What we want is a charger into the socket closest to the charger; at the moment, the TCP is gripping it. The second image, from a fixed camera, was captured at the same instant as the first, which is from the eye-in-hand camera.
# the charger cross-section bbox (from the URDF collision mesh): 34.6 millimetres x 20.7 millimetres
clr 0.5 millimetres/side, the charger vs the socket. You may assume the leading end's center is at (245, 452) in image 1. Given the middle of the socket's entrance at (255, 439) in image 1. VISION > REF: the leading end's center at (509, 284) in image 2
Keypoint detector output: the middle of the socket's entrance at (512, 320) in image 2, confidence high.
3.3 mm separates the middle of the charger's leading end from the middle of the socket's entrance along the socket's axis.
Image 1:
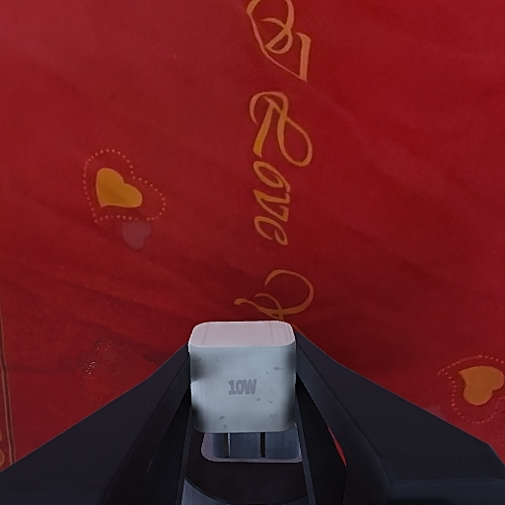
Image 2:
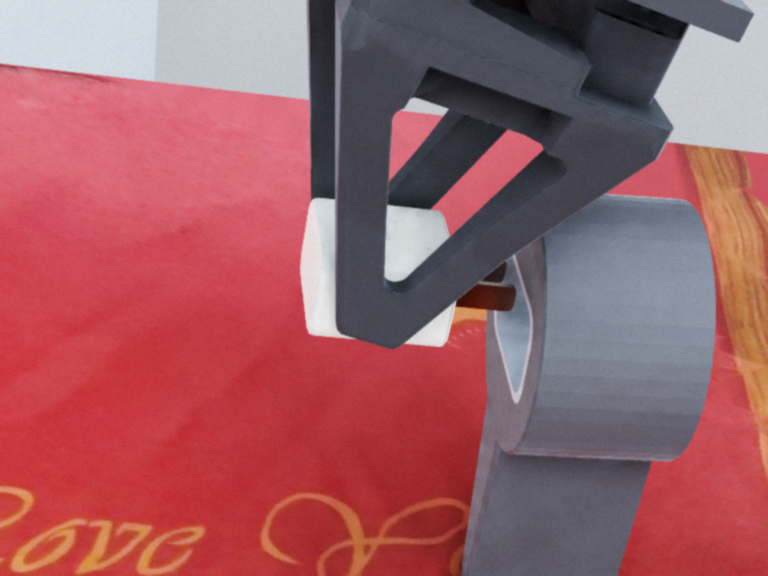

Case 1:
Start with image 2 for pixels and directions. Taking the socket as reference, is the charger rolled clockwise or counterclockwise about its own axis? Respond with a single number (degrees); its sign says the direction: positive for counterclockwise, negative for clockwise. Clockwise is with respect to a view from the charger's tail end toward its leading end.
2
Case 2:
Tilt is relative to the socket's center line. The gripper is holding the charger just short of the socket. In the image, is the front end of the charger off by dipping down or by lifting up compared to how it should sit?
down
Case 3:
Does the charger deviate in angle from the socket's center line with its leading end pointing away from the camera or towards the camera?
Away
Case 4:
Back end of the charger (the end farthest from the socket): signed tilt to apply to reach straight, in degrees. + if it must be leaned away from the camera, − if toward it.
2°
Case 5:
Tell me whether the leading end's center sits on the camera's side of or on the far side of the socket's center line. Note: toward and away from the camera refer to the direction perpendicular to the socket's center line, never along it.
Camera's side
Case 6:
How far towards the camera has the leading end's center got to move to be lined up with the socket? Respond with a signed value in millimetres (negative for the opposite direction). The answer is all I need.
-9
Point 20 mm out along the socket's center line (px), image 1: (255, 391)
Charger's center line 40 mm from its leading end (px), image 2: (336, 267)
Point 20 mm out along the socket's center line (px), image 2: (428, 316)
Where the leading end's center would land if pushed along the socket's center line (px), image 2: (523, 285)
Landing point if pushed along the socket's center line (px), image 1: (245, 461)
